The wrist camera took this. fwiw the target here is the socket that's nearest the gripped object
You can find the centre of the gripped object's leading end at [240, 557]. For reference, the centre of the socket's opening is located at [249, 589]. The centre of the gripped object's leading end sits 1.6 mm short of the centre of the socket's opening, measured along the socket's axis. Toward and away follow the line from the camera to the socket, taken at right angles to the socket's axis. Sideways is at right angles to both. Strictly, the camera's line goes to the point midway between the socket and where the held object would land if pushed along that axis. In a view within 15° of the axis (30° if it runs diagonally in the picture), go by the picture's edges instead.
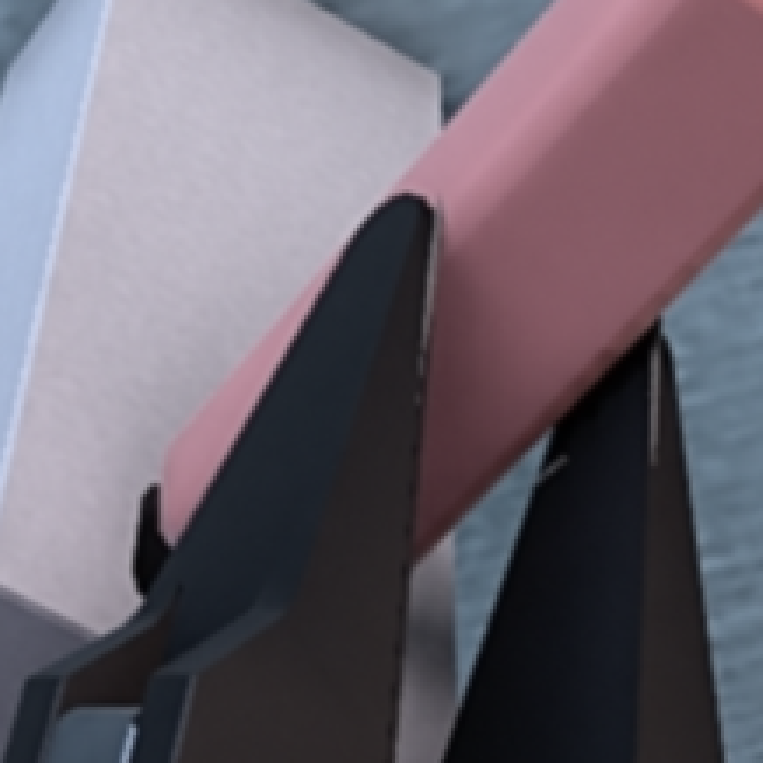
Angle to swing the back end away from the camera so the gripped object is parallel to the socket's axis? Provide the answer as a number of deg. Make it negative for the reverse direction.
-7.5
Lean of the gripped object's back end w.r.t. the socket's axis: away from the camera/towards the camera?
away
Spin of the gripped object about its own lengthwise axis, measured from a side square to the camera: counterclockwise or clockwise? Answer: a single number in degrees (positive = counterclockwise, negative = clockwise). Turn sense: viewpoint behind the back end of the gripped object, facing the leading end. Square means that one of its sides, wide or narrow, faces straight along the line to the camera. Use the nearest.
29.8
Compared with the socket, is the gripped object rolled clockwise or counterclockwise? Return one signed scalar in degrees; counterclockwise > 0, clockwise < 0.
2.3
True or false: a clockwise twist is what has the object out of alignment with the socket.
False
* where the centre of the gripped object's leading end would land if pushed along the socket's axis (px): [228, 570]
